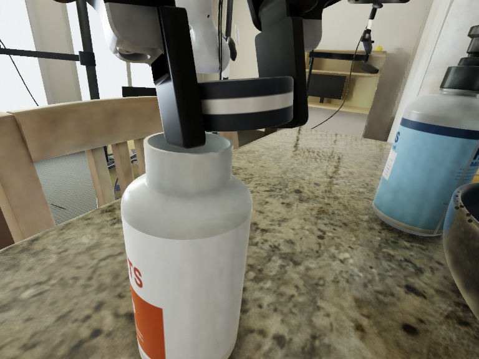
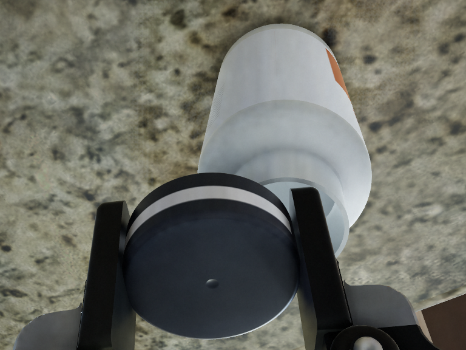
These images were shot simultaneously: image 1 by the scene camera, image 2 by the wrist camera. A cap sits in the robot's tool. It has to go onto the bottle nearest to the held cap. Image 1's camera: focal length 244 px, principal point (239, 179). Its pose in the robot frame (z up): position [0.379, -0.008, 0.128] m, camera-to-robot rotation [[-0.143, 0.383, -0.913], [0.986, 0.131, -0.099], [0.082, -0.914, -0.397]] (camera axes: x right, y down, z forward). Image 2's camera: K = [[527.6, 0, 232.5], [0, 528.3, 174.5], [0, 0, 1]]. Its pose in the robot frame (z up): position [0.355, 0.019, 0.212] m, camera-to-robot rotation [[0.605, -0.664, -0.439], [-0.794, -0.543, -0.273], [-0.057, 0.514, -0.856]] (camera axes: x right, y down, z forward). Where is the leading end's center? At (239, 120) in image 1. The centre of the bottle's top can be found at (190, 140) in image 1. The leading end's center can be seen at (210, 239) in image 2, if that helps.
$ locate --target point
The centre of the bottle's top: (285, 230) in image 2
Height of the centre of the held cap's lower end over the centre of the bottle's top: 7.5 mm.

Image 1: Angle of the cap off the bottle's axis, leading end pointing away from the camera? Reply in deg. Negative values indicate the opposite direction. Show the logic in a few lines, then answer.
If it were straight, the cap would be seen about 80° from end-on
It's seen about 80° from end-on
Its tail end leans 80 - 80 = 0°
So: 0

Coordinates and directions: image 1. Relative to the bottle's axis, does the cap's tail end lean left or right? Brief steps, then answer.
Leading end at (239, 120)
10 mm back along its center line: (237, 92)
If it were straight, that would be at (241, 92)
The difference has a component of 3.8 px left
At about 2.75 px/mm, that's 3.8 / 2.75 = 1.4 mm
Its tail end leans asin(1.4 / 10) = 8° that way, so its leading end points right
So: Left

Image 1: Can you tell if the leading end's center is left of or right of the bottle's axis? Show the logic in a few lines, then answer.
Leading end at (239, 120), bottle at (190, 140)
Gap along the axis ≈ 7.5 mm
Pushed straight on, it lands at (237, 140)
Its miss has a component of 47.3 px right
Scale that way ≈ 2.67 px/mm
Offset = 47.3 / 2.67 = 17.7 mm
So: Right

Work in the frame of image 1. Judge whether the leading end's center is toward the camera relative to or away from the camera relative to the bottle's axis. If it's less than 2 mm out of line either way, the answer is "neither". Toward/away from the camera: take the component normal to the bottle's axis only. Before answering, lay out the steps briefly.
Image 1: leading end at (239, 120), bottle at (190, 140)
Image 2: leading end at (210, 239), bottle at (285, 230)
Let g be the gap along the axis, d the offset away from image 1's camera, and s the offset to the right in image 1
s ≈ 17.7 mm
In image 1 it looks 8.2 mm out along the axis: 0.97 g + 0.26 d - 0.03 s = 8.2
In image 2 it looks 1.3 mm out along the axis: 0.6 g + 0.69 d - 0.39 s = 1.3
Solving: g = 7.6 mm, d = 5.3 mm
So: Away
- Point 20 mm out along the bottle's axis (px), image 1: (190, 81)
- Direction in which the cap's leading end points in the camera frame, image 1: [0.06, 0.92, 0.39]
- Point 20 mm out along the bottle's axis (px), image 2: (288, 285)
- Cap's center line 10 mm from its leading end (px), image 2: (211, 269)
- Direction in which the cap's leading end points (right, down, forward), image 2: [-0.06, -0.58, 0.82]
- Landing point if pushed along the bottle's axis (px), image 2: (213, 220)
